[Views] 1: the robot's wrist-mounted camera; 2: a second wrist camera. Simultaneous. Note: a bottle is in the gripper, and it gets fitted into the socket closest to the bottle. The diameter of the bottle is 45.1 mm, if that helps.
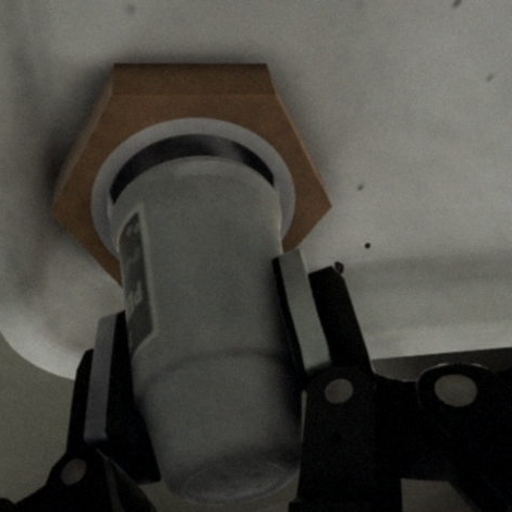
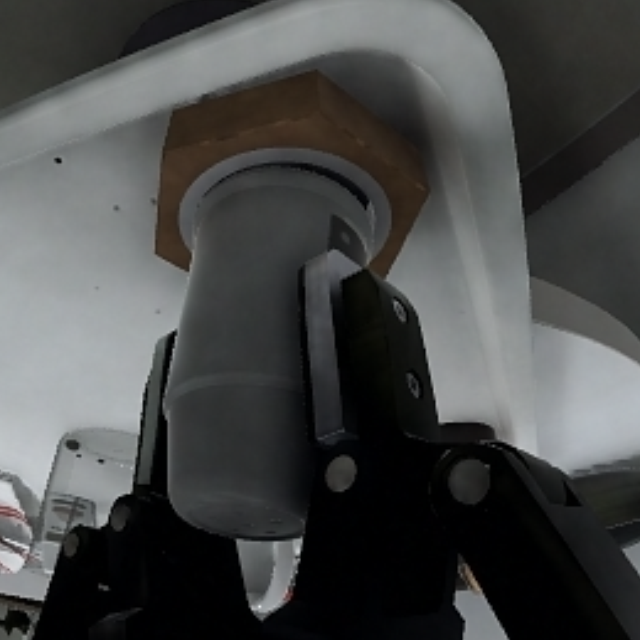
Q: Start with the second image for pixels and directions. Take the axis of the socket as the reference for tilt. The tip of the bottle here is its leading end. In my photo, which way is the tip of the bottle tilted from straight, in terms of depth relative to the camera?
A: Away from the camera

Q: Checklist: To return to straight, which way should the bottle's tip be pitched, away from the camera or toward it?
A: The tip should be pitched 6° toward the camera.

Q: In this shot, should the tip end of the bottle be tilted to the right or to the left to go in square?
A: It should be tilted to the left.

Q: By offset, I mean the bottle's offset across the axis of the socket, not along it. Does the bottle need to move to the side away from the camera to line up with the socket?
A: Yes
